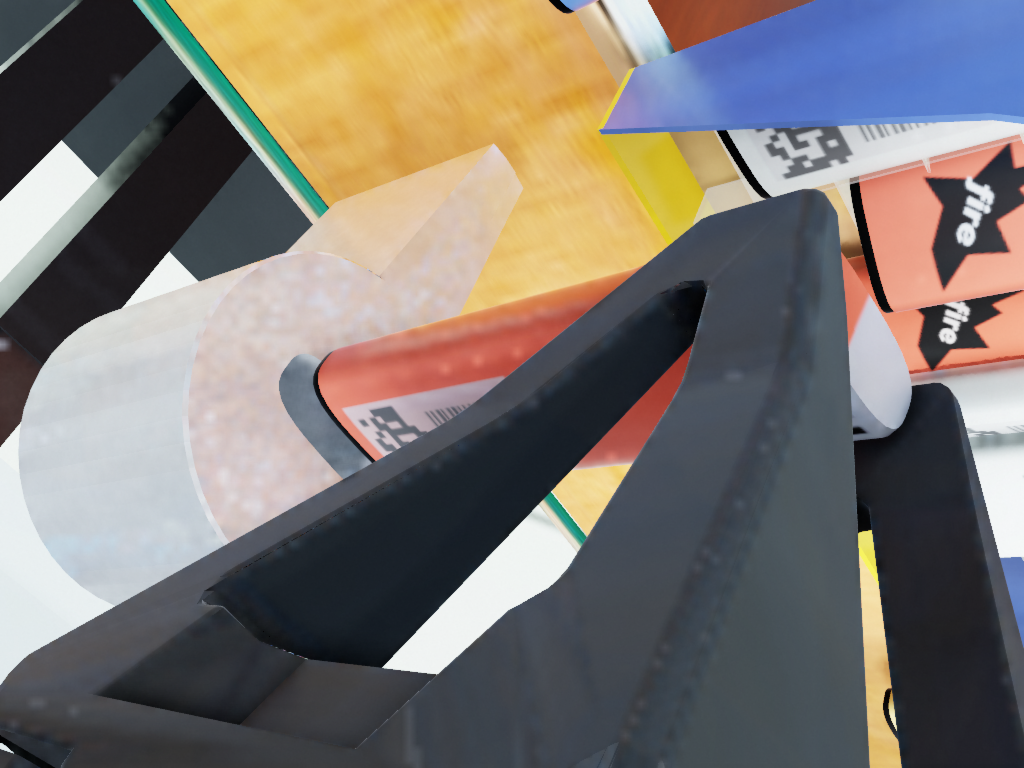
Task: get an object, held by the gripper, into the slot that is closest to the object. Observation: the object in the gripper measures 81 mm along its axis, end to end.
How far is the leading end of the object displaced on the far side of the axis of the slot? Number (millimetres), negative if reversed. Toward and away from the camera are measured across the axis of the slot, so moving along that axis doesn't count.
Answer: 0.6
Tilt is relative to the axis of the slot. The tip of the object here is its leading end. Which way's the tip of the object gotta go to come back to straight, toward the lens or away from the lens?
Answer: Toward
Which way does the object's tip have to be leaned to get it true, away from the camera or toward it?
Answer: Toward
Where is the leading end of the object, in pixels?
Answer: (373, 419)
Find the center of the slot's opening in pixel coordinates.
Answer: (339, 425)
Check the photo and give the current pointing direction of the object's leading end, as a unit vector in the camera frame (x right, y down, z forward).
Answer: [-0.67, 0.13, 0.73]
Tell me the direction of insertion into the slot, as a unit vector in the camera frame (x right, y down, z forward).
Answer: [-0.76, 0.15, 0.63]
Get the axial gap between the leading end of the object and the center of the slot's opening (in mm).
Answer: 7.2 mm
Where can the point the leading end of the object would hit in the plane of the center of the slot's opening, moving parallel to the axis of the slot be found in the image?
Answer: (341, 425)
